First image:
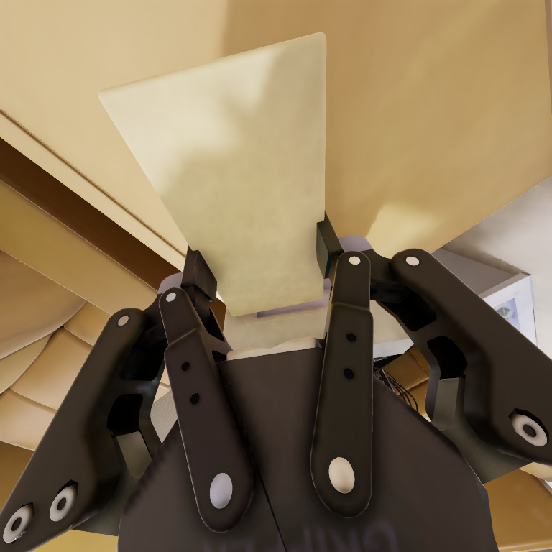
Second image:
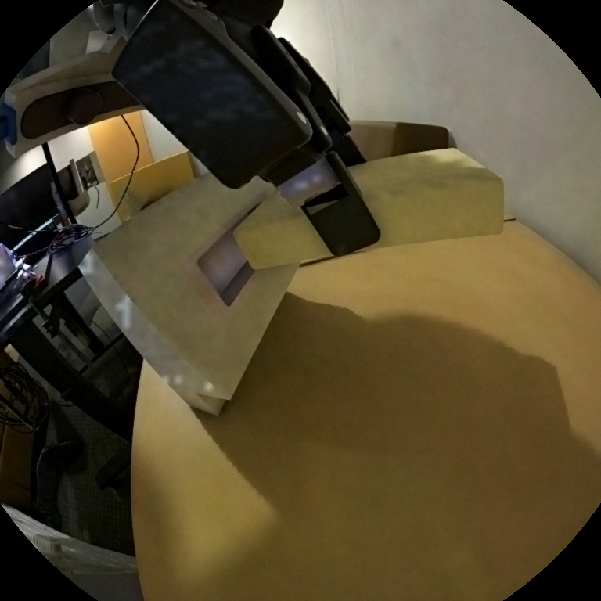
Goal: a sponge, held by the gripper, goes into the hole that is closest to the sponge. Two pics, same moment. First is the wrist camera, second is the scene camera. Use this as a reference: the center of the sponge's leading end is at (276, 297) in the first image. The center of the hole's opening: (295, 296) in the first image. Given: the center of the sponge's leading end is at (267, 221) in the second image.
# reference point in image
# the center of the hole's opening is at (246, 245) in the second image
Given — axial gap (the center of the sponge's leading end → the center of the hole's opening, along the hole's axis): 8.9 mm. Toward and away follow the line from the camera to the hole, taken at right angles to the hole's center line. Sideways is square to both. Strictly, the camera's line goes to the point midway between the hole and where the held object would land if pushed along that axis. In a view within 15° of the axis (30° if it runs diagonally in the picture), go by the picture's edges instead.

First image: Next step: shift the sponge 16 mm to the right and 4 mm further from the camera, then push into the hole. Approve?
No. Tilt the sponge's back end 3 degrees nearer to the camera, pivoting on its leading end. Then make that move, and slide it straight in.

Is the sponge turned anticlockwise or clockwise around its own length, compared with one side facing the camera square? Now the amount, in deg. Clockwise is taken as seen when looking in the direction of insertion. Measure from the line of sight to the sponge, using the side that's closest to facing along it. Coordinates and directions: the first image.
6 degrees clockwise

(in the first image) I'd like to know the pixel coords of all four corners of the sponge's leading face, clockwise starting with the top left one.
(234, 294), (315, 278), (324, 300), (232, 318)

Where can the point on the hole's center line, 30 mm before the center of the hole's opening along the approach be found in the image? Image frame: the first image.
(293, 270)

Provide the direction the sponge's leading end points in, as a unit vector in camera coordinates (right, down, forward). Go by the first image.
[0.18, 0.72, 0.67]

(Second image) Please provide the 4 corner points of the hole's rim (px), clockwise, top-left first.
(194, 261), (262, 199), (281, 235), (228, 308)

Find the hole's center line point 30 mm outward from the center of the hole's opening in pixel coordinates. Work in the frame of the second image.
(292, 230)

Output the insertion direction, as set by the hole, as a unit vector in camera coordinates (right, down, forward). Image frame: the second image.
[-0.86, 0.12, 0.49]

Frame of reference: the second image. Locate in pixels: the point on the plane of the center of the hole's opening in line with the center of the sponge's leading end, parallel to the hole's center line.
(255, 225)

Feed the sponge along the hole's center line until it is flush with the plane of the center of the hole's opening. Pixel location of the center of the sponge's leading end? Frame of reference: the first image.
(277, 303)
